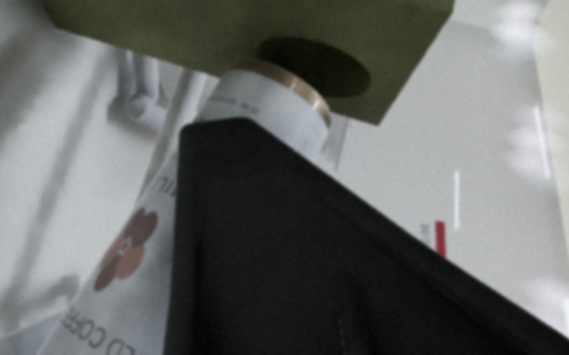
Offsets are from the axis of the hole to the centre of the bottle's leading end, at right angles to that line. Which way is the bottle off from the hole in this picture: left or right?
left
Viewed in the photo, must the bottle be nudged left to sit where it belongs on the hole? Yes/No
No
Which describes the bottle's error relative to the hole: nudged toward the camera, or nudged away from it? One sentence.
It's nudged away from the camera.
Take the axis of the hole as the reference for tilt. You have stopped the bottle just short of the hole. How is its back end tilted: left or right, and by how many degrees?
Left, 11.7°
